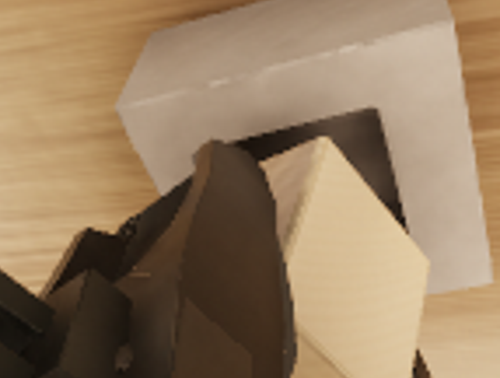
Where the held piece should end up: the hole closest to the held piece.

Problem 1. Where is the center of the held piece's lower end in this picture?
[307, 226]

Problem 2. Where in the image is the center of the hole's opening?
[306, 208]

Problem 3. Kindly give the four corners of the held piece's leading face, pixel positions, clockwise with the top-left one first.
[185, 190], [326, 132], [433, 264], [293, 296]

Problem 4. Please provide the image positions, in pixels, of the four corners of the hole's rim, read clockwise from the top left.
[184, 151], [377, 105], [415, 258], [249, 289]

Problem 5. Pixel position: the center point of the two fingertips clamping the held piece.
[268, 294]

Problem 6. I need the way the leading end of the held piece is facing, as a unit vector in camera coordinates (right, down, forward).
[0.26, -0.73, 0.63]

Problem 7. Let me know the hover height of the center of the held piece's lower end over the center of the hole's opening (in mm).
5

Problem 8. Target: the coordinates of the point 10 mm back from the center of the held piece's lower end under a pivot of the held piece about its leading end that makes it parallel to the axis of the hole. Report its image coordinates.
[306, 268]

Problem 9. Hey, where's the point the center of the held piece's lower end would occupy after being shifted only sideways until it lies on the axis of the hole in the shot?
[305, 225]

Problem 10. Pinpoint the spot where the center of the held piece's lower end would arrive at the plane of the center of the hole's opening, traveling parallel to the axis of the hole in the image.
[308, 209]

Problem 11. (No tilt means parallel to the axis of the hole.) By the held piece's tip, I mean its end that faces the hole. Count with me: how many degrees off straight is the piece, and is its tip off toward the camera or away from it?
10 degrees, toward the camera.

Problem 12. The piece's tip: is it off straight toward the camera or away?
Toward, by 10°.

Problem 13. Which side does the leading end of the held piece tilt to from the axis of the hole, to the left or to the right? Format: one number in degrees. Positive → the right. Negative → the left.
13

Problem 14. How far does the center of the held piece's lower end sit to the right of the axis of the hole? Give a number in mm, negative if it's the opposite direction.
0

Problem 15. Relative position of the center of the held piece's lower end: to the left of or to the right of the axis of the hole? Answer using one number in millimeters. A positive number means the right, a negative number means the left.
0

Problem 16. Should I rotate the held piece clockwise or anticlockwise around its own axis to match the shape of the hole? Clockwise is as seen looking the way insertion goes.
Clockwise

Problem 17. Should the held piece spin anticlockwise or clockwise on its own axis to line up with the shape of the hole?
Clockwise

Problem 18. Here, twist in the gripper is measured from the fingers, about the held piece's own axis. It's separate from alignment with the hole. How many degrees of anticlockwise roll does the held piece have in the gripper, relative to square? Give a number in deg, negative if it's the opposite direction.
0
